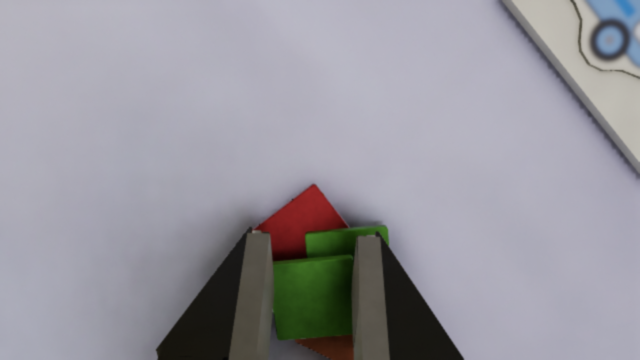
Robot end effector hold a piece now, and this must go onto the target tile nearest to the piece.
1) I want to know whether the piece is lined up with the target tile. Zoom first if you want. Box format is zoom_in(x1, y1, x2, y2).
zoom_in(180, 90, 450, 360)
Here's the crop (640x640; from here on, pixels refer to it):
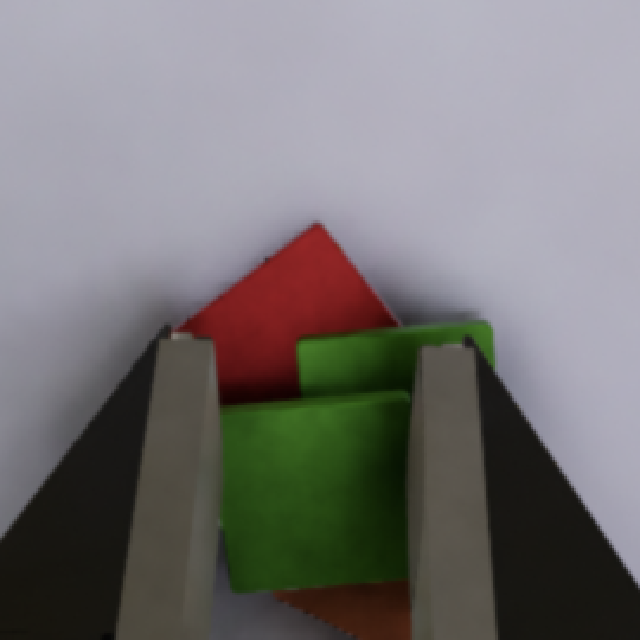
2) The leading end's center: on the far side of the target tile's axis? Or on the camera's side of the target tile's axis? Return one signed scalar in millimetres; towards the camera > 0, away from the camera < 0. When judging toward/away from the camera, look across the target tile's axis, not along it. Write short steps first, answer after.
Leading end at (318, 488), target tile at (401, 427)
Gap along the axis ≈ 2.6 mm
Pushed straight on, it lands at (318, 480)
Its miss has a component of 43.6 px away from the camera
Scale that way ≈ 7.21 px/mm
Offset = 43.6 / 7.21 = 6.0 mm
Answer: -6.0
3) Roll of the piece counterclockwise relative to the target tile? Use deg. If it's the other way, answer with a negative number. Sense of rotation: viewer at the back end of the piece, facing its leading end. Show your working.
Across its leading end, its midline runs from (220, 496) to (417, 479)
Matched to the target tile, that would run from (220, 494) to (417, 481)
So it's rolled about 1° counterclockwise
Answer: 1
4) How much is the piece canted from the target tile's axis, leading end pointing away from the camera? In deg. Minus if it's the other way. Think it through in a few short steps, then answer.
If it were straight, the piece would be seen about 23° from end-on
It's seen about 29° from end-on
Its back end leans 29 - 23 = 6° away from the camera, so its leading end points towards the camera
Answer: -6
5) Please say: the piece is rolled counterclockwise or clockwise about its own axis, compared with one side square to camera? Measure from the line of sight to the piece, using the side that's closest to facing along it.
counterclockwise
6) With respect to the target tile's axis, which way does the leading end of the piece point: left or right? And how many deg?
right, 2°
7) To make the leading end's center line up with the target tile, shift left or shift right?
right
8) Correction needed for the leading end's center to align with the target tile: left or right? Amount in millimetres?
right, 11.6 mm
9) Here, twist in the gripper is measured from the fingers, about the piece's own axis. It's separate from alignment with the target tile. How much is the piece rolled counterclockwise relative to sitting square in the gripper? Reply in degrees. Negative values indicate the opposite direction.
7
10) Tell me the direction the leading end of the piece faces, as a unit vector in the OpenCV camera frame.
[0.01, -0.27, 0.96]
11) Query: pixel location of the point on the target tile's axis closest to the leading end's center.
(403, 434)
